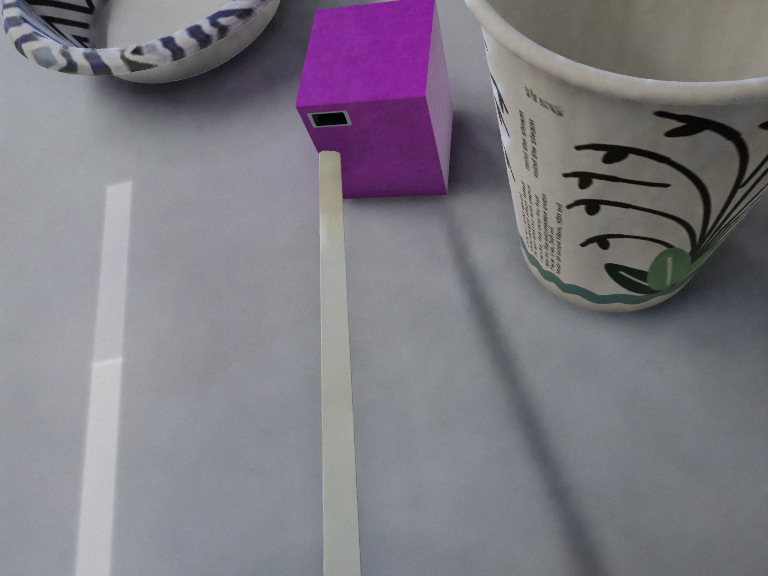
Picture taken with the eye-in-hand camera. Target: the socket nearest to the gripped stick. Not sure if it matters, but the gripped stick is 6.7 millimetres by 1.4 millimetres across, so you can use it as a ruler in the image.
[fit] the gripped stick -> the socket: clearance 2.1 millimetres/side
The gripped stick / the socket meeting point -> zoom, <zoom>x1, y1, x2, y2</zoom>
<zoom>250, 90, 390, 230</zoom>
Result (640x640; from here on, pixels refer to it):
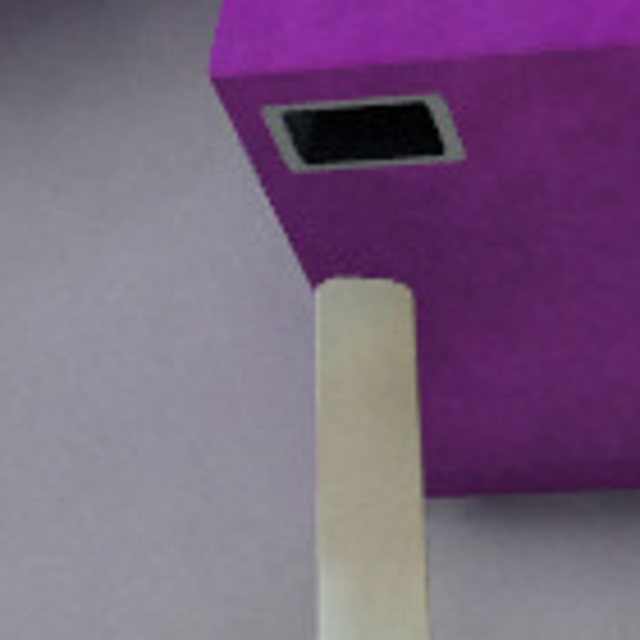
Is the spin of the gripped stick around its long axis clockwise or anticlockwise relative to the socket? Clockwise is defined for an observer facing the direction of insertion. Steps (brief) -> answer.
Across its leading end, its midline runs from (316, 283) to (411, 286)
Matched to the socket, that would run from (318, 295) to (409, 274)
So it's rolled about 17° clockwise
Final answer: Clockwise
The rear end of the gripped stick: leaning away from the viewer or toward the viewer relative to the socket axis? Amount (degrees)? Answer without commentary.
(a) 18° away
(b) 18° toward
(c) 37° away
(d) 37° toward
b
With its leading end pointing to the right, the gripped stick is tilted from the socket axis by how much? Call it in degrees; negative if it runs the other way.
-7
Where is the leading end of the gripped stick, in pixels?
(364, 285)
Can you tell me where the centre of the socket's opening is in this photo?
(363, 133)
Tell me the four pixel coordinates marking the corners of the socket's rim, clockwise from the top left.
(278, 112), (426, 101), (448, 155), (303, 165)
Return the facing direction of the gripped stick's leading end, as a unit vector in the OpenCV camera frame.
[-0.08, -0.75, 0.66]
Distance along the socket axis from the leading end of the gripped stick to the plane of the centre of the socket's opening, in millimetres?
12.3 mm
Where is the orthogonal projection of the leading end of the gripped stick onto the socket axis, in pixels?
(338, 273)
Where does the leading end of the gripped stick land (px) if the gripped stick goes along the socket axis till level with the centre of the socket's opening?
(388, 145)
